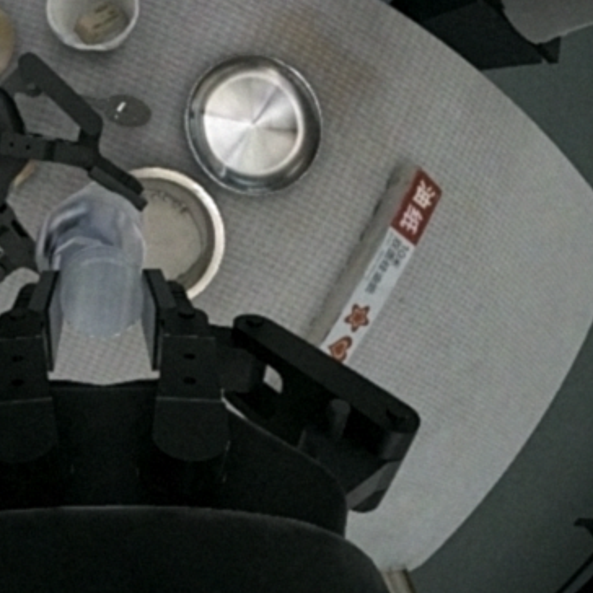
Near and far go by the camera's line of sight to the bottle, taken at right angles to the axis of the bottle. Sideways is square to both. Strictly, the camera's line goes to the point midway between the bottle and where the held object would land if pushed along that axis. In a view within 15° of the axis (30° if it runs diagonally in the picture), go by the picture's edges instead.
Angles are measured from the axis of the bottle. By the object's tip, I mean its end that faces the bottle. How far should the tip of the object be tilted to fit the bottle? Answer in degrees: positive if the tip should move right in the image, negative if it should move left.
+7.2°

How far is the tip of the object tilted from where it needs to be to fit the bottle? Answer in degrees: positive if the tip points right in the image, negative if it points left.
-7.2°

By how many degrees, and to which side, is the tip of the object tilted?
7.2° to the left

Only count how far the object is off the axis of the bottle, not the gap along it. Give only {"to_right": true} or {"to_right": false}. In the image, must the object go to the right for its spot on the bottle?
{"to_right": false}

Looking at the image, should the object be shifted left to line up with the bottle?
Yes
